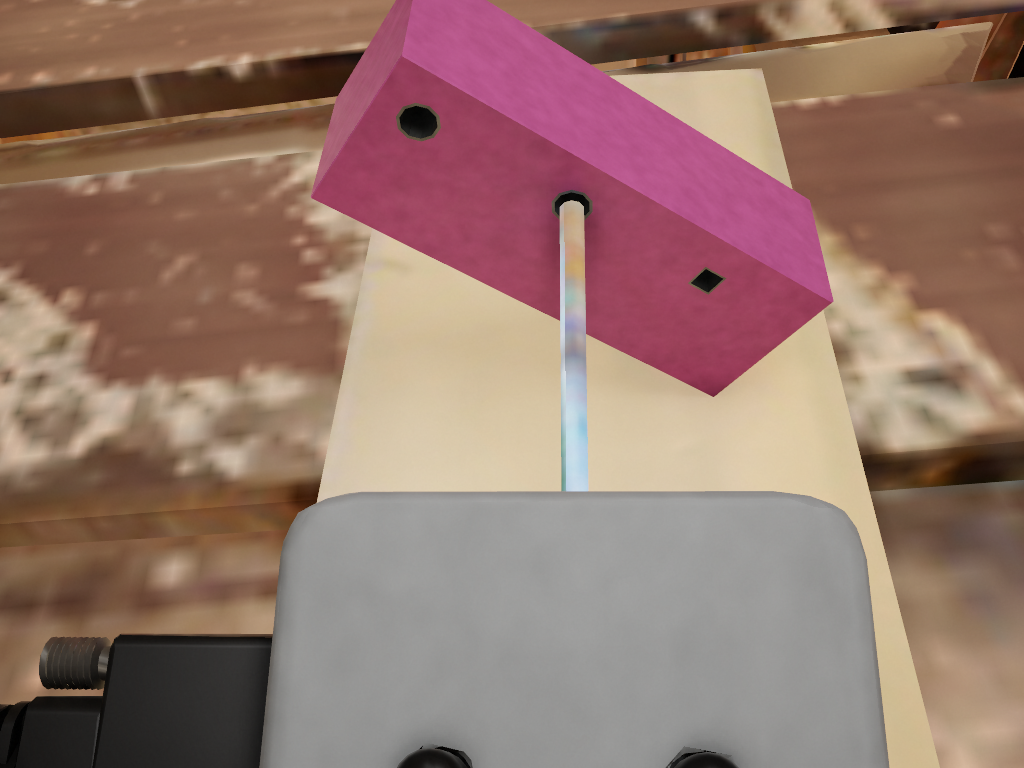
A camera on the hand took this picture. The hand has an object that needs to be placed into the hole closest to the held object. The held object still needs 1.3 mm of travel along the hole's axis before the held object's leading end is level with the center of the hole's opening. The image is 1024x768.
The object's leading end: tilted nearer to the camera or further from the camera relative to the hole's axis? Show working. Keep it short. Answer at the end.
If it were straight, the object would be seen about 39° from end-on
It's seen about 45° from end-on
Its rear end leans 45 - 39 = 6° further from the camera, so its leading end points nearer to the camera
So: Nearer

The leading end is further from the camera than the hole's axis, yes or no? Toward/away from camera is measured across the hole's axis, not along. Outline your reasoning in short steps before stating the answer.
Leading end at (571, 205), hole at (572, 206)
Gap along the axis ≈ 1.3 mm
Pushed straight in, it lands at (571, 201)
Its miss has a component of 4.9 px nearer to the camera
Scale that way ≈ 3.03 px/mm
Offset = 4.9 / 3.03 = 1.6 mm
So: No

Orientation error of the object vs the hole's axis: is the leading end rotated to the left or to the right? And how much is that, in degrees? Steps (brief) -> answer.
Leading end at (571, 205)
50 mm back along its center line: (573, 358)
If it were straight, that would be at (571, 344)
The difference has a component of 1.7 px to the right
At about 4.36 px/mm, that's 1.7 / 4.36 = 0.4 mm
Its rear end leans asin(0.4 / 50) = 0° that way
So: 0 deg

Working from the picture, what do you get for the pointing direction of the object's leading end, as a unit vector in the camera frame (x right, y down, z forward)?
[0.03, -0.81, 0.58]
